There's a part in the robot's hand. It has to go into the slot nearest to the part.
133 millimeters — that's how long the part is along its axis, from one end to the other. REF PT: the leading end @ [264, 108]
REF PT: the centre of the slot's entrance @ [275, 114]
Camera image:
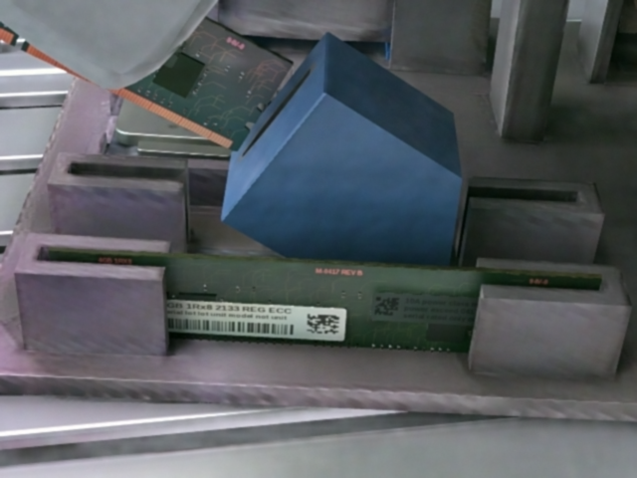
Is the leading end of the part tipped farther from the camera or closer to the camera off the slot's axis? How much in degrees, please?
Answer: closer, 2°
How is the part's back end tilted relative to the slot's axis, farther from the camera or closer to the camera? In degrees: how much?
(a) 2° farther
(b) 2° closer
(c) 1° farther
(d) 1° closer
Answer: a
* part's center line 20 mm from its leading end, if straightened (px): [198, 67]
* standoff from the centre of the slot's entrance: 3.3 mm
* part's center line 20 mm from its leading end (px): [194, 73]
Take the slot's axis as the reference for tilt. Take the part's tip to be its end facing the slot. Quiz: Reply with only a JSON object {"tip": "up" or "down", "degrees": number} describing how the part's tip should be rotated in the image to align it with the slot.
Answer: {"tip": "down", "degrees": 5}
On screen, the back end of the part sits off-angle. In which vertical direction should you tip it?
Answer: Up
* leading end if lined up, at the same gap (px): [264, 108]
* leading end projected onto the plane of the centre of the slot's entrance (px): [275, 115]
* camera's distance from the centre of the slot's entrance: 29.4 cm
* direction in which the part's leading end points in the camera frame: [0.87, 0.41, 0.29]
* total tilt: 5°
